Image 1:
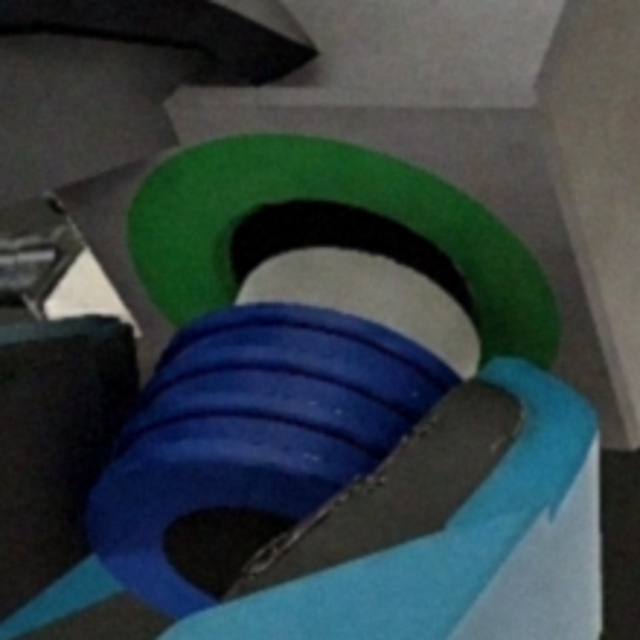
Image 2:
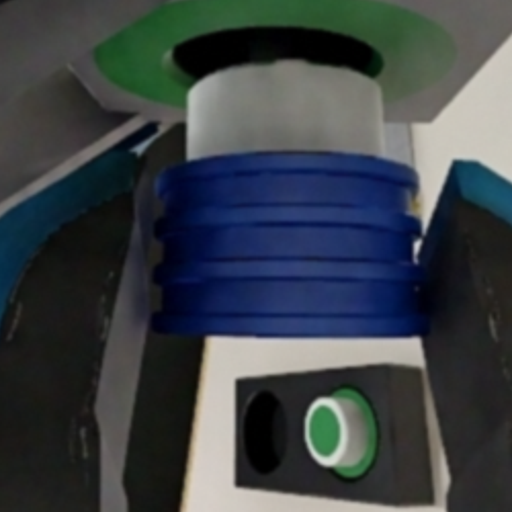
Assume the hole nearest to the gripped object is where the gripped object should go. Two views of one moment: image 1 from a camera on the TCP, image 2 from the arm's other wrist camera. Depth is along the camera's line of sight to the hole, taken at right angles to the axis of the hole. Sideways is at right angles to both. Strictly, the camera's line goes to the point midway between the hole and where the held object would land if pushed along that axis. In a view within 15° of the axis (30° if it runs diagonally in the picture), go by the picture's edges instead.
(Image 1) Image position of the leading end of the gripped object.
[363, 326]
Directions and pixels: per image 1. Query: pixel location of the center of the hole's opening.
[347, 293]
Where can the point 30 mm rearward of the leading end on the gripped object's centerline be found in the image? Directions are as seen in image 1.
[291, 504]
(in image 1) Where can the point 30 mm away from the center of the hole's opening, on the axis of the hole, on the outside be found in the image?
[273, 470]
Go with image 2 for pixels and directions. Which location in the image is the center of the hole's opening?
[269, 68]
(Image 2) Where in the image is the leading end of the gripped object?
[282, 92]
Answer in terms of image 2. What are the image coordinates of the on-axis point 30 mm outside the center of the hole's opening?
[270, 251]
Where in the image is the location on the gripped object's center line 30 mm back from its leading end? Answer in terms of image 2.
[286, 273]
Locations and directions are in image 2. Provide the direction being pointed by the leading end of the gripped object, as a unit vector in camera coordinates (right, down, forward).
[0.01, -0.97, 0.25]
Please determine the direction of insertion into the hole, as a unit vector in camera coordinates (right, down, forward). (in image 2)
[0.02, -0.97, 0.23]
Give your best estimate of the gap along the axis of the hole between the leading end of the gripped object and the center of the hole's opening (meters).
0.0032 m
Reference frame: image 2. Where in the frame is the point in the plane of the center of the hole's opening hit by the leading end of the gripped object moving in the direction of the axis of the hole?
[282, 74]
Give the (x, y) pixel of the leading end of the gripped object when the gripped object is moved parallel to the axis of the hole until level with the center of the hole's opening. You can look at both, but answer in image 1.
[370, 309]
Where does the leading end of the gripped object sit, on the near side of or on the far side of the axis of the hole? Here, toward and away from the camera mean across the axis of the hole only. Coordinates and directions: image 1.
Far side
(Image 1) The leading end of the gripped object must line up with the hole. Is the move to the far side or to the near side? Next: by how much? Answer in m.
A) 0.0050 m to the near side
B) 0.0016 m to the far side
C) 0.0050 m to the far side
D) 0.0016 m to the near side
D
